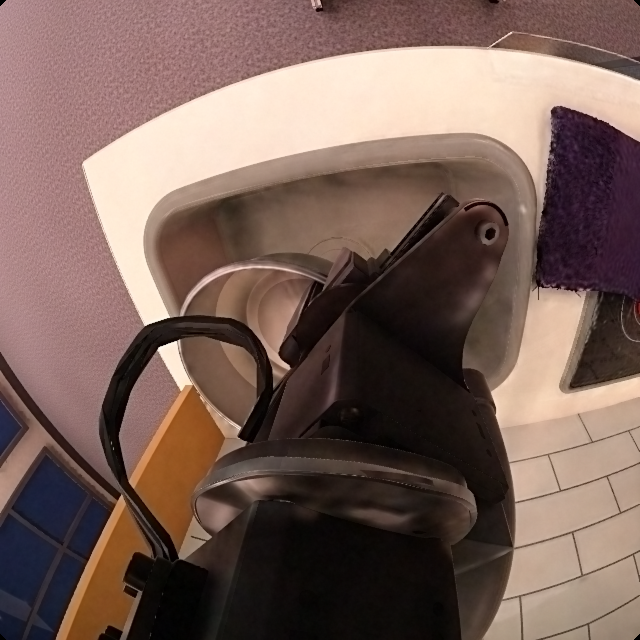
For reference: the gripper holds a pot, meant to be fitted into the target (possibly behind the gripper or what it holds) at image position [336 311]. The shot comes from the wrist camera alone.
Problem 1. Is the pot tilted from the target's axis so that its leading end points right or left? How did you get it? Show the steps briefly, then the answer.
Leading end at x=305, y=326
50 mm back along its center line: x=278, y=378
If it were straight, that would be at x=287, y=383
The difference has a component of 9.2 px left
At about 2.07 px/mm, that's 9.2 / 2.07 = 4.4 mm
Its tail end leans asin(4.4 / 50) = 5° that way, so its leading end points right
Final answer: right

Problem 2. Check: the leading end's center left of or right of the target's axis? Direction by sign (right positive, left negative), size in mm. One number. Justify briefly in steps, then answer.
Leading end at x=305, y=326, target at x=336, y=311
Gap along the axis ≈ 4.3 mm
Pushed straight in, it lands at x=306, y=322
Its miss has a component of 25.7 px left
Scale that way ≈ 1.65 px/mm
Offset = 25.7 / 1.65 = 15.6 mm
Final answer: -15.6

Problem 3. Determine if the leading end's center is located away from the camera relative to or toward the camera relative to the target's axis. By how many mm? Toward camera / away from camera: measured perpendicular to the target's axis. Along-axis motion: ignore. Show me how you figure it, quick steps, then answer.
Leading end at x=305, y=326, target at x=336, y=311
Gap along the axis ≈ 4.3 mm
Pushed straight in, it lands at x=306, y=322
Its miss has a component of 17.9 px away from the camera
Scale that way ≈ 1.38 px/mm
Offset = 17.9 / 1.38 = 13.0 mm
Final answer: 13.0 mm away

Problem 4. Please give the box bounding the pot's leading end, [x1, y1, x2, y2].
[241, 259, 375, 379]

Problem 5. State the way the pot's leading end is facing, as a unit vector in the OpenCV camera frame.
[0.22, -0.49, 0.84]

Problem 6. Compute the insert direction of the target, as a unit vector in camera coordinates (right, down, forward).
[0.14, -0.54, 0.83]

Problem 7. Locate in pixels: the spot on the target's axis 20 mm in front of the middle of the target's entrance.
x=332, y=330

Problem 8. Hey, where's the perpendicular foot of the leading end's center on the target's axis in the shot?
x=335, y=315
